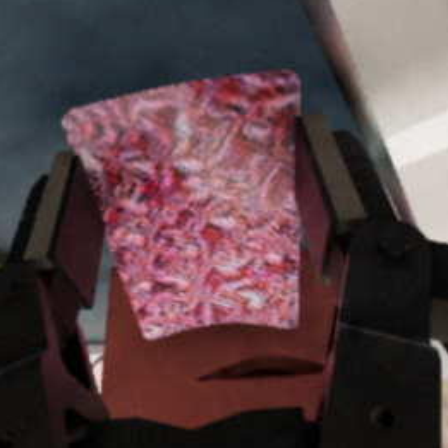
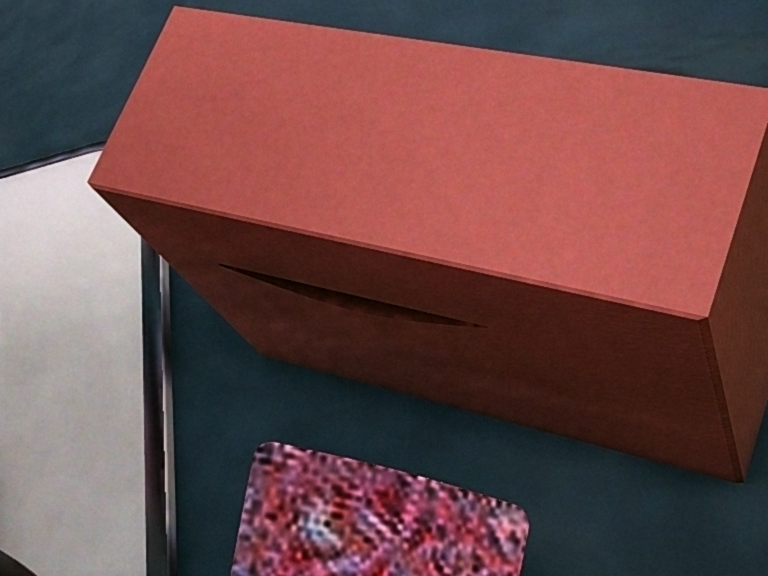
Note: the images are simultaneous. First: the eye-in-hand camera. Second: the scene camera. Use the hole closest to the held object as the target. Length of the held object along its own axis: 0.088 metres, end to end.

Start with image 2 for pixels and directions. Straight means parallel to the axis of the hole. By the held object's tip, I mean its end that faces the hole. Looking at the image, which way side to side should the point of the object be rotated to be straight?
Right
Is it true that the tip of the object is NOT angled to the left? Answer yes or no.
no
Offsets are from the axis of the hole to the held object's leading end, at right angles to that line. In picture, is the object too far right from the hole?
Yes
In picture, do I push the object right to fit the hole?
No
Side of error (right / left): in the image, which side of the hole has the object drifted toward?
Right
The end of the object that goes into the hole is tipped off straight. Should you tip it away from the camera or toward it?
away
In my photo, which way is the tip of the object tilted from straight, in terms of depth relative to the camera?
Toward the camera
